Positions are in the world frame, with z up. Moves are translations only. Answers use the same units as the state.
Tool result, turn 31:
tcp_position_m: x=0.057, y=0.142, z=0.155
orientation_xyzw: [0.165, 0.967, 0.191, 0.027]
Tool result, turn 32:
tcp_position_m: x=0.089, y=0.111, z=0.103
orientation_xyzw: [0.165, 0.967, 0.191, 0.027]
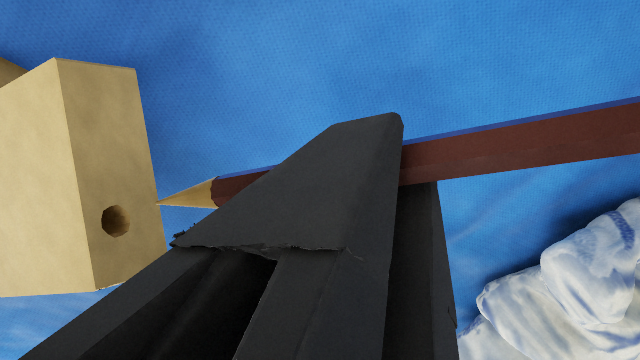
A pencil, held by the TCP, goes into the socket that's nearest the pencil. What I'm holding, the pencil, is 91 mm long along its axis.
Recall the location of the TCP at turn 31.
x=0.057, y=0.142, z=0.155
